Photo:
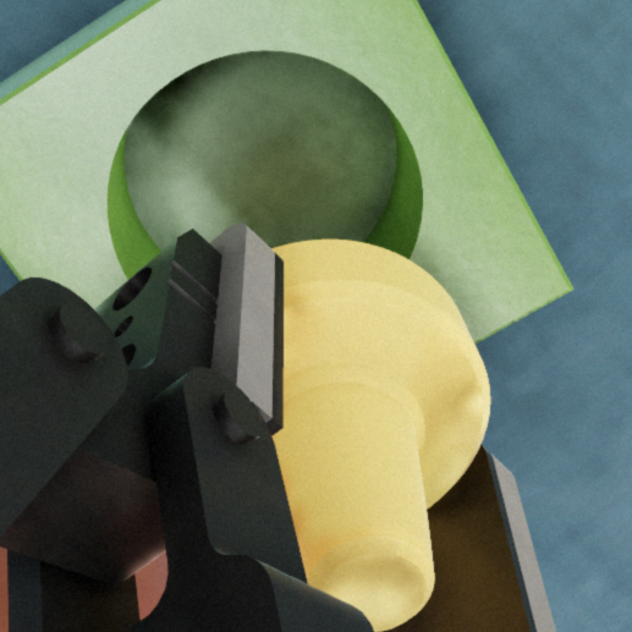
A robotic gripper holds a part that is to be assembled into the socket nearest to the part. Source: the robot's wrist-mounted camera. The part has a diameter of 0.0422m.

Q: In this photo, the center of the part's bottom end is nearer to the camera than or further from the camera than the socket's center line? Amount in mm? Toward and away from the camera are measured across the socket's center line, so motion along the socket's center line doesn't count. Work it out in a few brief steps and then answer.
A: Leading end at (320, 370), socket at (265, 210)
Gap along the axis ≈ 7.2 mm
Pushed straight in, it lands at (317, 350)
Its miss has a component of 145.2 px further from the camera
Scale that way ≈ 6.59 px/mm
Offset = 145.2 / 6.59 = 22.0 mm
=> 22.0 mm further
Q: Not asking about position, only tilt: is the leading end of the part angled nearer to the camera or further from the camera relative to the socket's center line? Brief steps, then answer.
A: If it were straight, the part would be seen about 25° from end-on
It's seen about 34° from end-on
Its back end leans 34 - 25 = 9° further from the camera, so its leading end points nearer to the camera
=> Nearer
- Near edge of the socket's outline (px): (241, 51)
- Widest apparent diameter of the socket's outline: 316 px
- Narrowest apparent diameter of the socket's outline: 301 px
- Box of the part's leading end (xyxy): [171, 237, 469, 487]
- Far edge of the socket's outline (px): (286, 354)
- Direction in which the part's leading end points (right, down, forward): [-0.04, -0.52, 0.85]
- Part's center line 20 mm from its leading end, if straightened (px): (332, 436)
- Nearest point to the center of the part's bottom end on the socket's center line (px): (266, 226)
